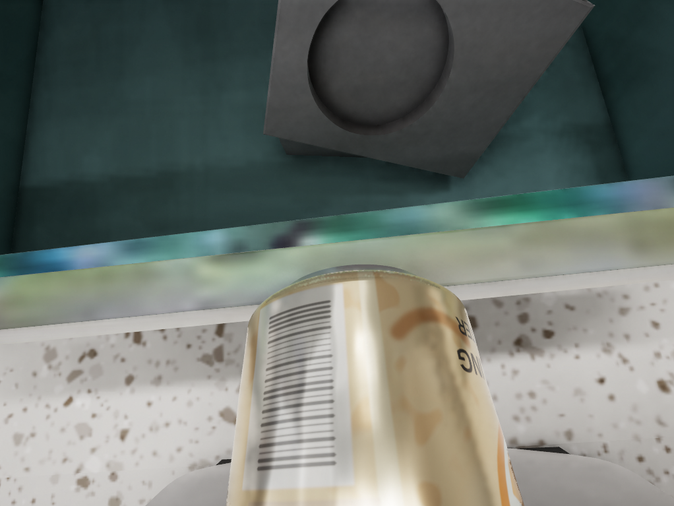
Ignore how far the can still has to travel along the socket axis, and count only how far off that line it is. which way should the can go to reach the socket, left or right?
right
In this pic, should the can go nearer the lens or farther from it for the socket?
Nearer
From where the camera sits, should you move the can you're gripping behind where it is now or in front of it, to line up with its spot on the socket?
In front
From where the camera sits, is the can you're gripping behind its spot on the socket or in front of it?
Behind
